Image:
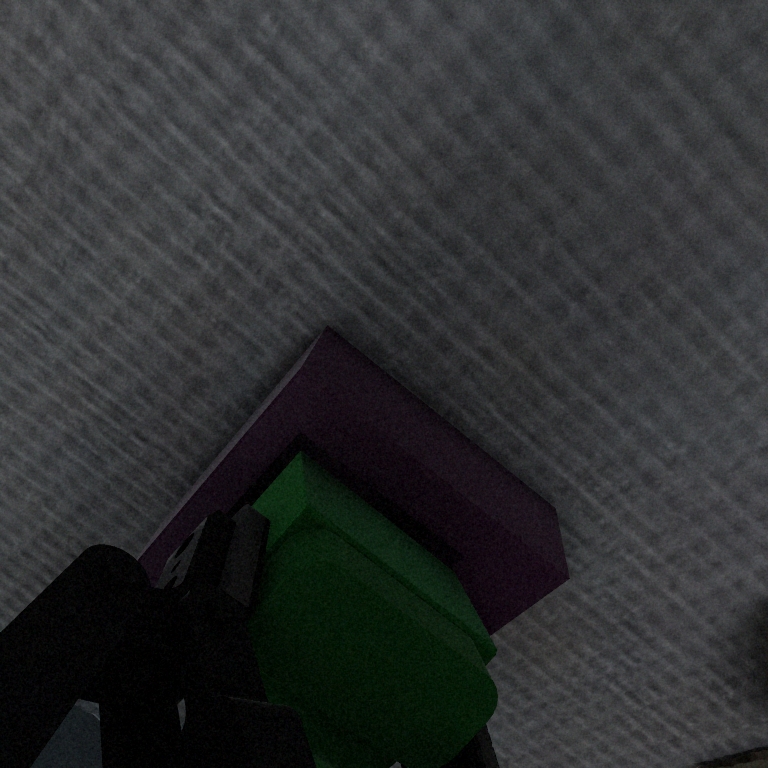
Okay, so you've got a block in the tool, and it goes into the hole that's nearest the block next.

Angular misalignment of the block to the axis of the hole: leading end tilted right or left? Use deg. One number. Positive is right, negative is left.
-12
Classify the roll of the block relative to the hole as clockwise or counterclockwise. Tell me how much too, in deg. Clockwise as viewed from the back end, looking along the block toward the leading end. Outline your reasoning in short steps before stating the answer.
Across its leading end, its midline runs from [248, 661] to [381, 514]
Matched to the hole, that would run from [253, 664] to [376, 510]
So it's rolled about 3° clockwise
=> 3° clockwise
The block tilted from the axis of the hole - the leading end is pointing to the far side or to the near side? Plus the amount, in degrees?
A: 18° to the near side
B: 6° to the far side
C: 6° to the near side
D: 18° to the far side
D
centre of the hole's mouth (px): [324, 553]
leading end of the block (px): [314, 588]
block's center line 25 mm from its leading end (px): [320, 640]
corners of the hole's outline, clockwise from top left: [300, 431], [465, 556], [344, 654], [193, 550]
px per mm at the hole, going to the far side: 2.5
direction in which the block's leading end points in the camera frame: [-0.17, -0.20, 0.97]
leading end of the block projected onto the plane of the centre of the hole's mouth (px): [325, 554]
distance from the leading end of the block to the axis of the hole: 0.6 mm
